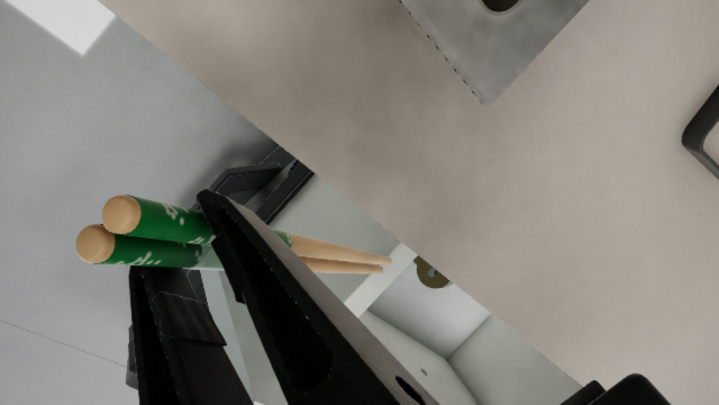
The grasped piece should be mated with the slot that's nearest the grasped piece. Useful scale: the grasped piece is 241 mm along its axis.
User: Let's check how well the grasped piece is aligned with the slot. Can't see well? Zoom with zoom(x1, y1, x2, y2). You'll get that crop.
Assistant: zoom(340, 210, 460, 330)
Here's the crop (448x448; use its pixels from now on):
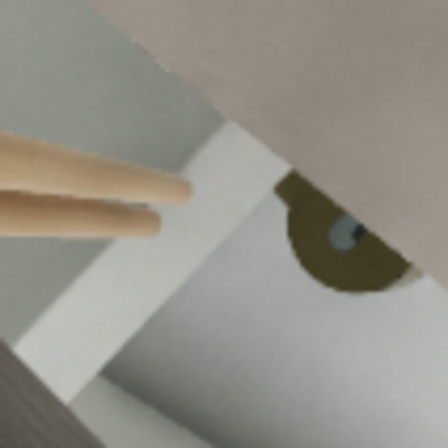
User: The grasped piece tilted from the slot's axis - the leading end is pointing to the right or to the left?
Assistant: Left
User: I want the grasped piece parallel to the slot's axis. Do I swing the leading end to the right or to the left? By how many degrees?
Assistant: 4 deg right
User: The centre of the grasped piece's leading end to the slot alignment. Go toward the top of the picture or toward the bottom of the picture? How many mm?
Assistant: 1.6 mm down
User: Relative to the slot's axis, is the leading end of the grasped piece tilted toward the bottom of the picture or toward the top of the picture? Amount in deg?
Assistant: 1 deg down
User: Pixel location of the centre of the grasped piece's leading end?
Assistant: [164, 207]
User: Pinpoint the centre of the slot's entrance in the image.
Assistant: [354, 224]
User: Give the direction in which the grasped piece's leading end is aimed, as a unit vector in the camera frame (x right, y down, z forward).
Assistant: [0.25, 0.14, 0.96]
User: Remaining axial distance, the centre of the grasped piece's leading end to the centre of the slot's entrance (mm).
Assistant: Hard to tell from nearly end-on: about 94 to 140 mm. A side view would help.
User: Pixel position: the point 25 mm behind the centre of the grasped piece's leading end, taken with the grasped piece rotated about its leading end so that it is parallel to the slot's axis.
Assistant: [120, 204]
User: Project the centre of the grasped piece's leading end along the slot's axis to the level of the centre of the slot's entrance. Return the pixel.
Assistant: [317, 217]
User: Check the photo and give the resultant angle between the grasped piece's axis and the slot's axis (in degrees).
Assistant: 4
